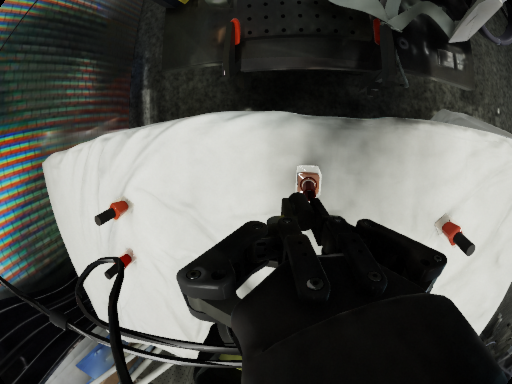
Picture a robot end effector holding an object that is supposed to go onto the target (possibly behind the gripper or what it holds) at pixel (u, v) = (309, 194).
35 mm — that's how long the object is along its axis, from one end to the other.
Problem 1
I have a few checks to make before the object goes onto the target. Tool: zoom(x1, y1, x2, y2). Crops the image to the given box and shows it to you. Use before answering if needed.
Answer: zoom(250, 150, 350, 250)
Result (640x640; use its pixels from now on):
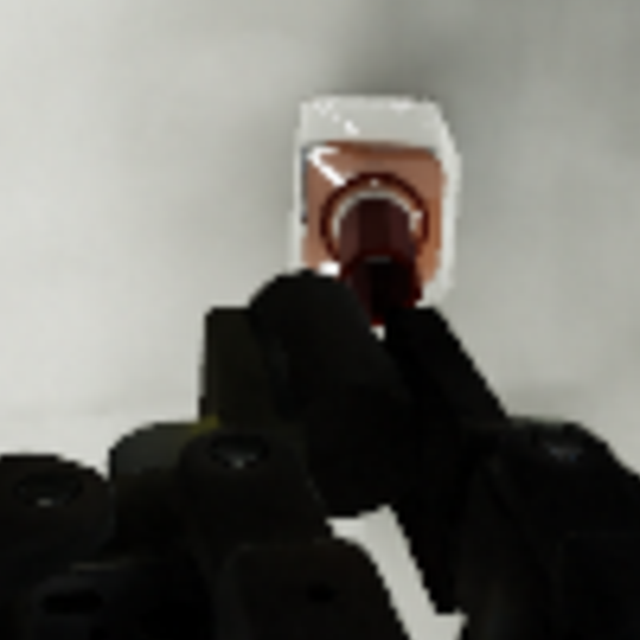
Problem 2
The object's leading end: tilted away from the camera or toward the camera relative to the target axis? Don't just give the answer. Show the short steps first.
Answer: Leading end at x=302, y=328
30 mm back along its center line: x=345, y=435
If it were straight, that would be at x=294, y=421
The difference has a component of 16.4 px away from the camera
At about 8.18 px/mm, that's 16.4 / 8.18 = 2.0 mm
Its back end leans asin(2.0 / 30) = 4° that way, so its leading end points toward the camera
=> toward
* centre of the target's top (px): x=380, y=287
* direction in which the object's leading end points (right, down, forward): [0.01, -0.36, 0.93]
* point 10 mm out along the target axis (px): x=382, y=310
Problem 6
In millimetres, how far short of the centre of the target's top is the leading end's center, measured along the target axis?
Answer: Hard to tell from this far: probably 10 to 31 mm. A closer look would settle it.
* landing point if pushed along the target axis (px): x=305, y=282
